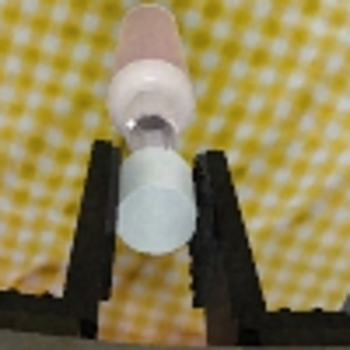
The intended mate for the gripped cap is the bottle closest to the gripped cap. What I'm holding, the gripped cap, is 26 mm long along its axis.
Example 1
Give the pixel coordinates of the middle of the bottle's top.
(151, 135)
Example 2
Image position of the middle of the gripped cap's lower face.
(154, 180)
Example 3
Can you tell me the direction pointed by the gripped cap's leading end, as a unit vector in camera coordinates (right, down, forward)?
[-0.02, -0.30, 0.95]
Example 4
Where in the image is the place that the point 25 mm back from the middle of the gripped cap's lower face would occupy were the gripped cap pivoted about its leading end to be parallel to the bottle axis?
(155, 220)
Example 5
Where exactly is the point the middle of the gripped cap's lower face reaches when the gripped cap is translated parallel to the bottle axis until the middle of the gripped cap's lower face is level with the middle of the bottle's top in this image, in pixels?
(153, 149)
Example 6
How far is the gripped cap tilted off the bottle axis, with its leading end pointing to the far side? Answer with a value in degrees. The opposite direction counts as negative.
-0.1
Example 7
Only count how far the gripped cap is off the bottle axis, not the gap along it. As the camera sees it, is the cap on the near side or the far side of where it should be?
the far side
